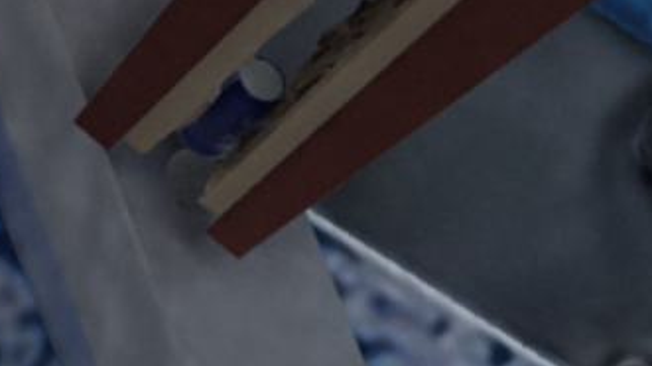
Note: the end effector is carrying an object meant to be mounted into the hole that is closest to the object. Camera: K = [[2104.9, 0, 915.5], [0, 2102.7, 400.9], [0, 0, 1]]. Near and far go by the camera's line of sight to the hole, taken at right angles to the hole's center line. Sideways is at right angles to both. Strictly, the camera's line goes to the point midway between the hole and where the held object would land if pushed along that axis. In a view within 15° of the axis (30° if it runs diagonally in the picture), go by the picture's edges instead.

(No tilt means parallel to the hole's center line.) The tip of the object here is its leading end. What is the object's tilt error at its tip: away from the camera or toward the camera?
The tip is off by 9.9° away from the camera.
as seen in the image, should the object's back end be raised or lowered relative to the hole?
it should be lowered.
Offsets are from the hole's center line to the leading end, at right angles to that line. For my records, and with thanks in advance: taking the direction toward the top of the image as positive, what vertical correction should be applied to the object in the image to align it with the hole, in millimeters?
-3.4 mm
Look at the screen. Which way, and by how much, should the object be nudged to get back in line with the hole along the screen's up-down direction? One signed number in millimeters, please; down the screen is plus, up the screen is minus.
+3.4 mm
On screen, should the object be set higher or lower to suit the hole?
lower
